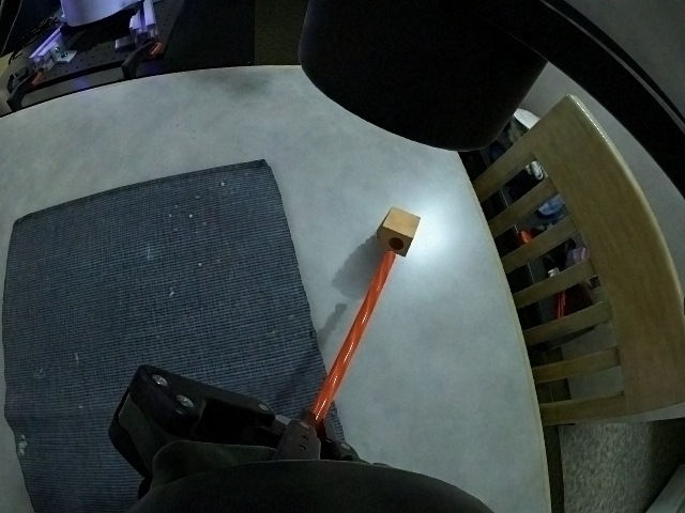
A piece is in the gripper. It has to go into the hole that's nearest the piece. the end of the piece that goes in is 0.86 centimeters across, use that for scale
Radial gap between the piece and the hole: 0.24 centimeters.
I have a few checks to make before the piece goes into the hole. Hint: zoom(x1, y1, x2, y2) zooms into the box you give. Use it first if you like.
zoom(350, 210, 460, 320)
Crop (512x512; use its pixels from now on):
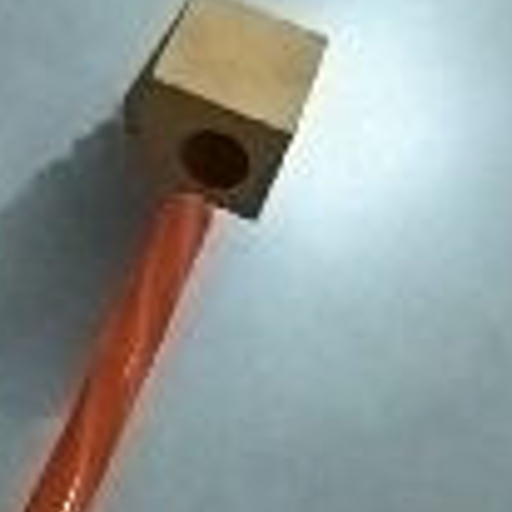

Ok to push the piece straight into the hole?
No. Swing the piece's rear end 2° further from the camera, pivoting on its leading end. Shift the piece 2.2 mm nearer to the camera. Then guide it straight in.
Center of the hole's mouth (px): [214, 159]
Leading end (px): [189, 211]
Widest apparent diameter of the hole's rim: 73 px
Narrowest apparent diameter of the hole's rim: 55 px
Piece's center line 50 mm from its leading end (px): [102, 409]
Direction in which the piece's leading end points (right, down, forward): [0.37, -0.61, 0.70]
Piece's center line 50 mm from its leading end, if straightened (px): [98, 415]
